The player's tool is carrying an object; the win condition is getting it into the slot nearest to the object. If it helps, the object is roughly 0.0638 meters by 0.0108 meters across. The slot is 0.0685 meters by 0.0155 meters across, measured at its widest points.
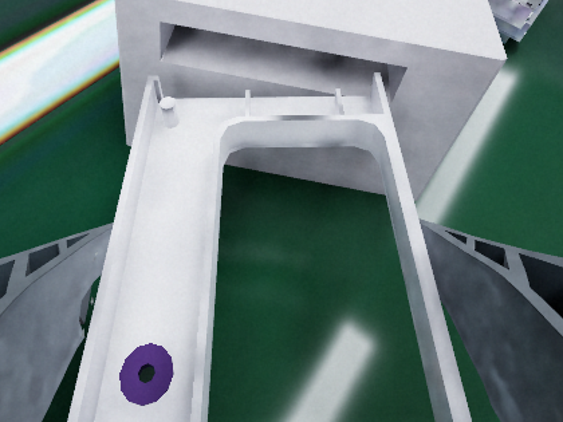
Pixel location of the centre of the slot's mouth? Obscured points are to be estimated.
(278, 64)

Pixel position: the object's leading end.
(263, 87)

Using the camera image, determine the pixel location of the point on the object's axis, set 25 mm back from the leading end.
(264, 161)

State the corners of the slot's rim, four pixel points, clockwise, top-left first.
(159, 21), (407, 67), (390, 104), (160, 61)

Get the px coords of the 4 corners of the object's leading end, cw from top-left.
(148, 75), (379, 72), (374, 99), (154, 102)

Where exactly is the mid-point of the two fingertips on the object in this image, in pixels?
(265, 230)

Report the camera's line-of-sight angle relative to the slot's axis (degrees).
44°

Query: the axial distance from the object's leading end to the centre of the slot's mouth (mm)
5.0 mm

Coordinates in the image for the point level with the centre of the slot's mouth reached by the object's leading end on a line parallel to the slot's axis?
(266, 75)

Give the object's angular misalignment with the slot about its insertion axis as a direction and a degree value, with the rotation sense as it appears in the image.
anticlockwise 8 deg

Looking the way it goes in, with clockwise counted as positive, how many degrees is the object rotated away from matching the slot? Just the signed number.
-8

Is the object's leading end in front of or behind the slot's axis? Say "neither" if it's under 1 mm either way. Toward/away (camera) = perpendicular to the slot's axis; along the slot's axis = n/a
behind

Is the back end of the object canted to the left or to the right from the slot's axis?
right
